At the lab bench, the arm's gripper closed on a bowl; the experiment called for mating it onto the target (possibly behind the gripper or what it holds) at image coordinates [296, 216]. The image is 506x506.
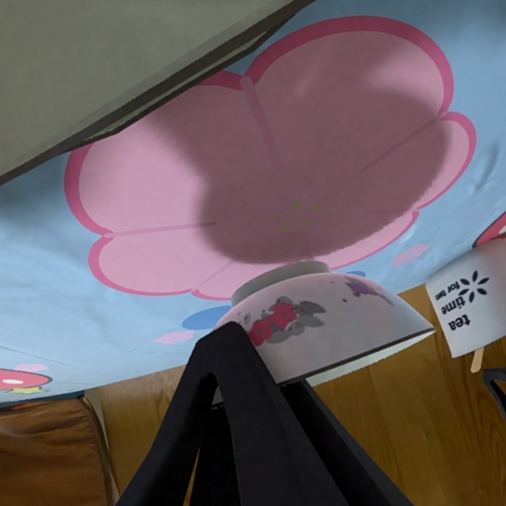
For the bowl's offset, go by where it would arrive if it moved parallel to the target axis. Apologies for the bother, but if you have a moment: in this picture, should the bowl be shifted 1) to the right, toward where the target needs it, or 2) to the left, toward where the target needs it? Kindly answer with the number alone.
1
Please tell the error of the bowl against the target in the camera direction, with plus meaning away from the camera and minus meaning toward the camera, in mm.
+11.2 mm
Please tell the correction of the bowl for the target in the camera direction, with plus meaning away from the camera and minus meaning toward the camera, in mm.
-11.2 mm
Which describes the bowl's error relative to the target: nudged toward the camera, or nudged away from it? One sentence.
It's nudged away from the camera.
